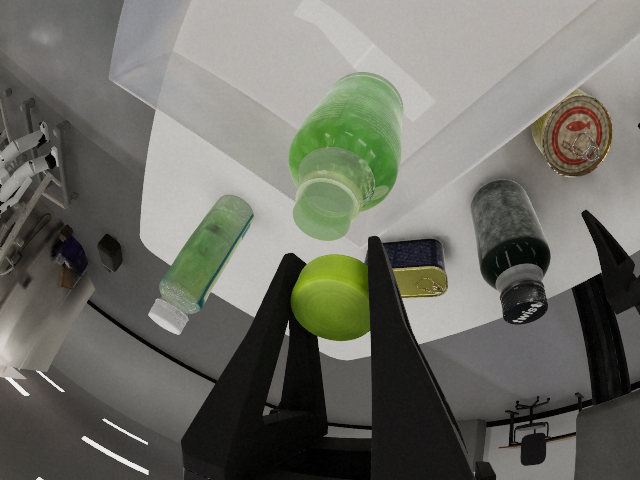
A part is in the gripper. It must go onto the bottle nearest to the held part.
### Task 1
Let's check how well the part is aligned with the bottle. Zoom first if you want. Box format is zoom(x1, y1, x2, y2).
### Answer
zoom(250, 130, 480, 360)
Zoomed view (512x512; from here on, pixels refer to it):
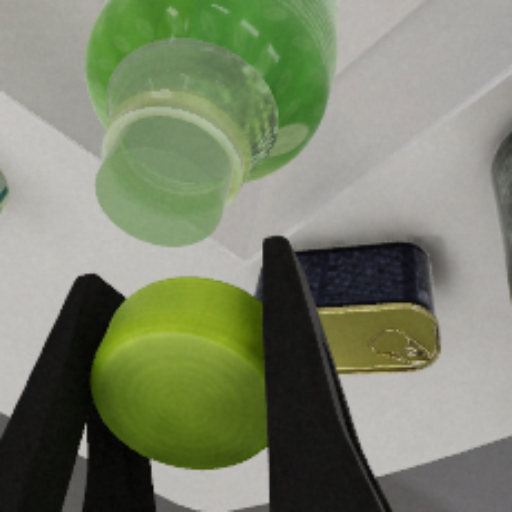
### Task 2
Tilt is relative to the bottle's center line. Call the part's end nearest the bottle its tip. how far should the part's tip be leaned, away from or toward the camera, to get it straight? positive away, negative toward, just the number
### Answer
-18°
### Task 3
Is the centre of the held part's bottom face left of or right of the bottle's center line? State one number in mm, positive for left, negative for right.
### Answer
-15
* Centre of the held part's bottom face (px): (198, 357)
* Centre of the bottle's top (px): (157, 200)
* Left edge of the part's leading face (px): (109, 325)
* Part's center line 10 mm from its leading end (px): (186, 398)
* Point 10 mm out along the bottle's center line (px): (143, 236)
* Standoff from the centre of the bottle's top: 31 mm
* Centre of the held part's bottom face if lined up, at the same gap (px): (106, 329)
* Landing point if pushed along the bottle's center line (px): (234, 222)
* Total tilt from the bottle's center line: 19 degrees
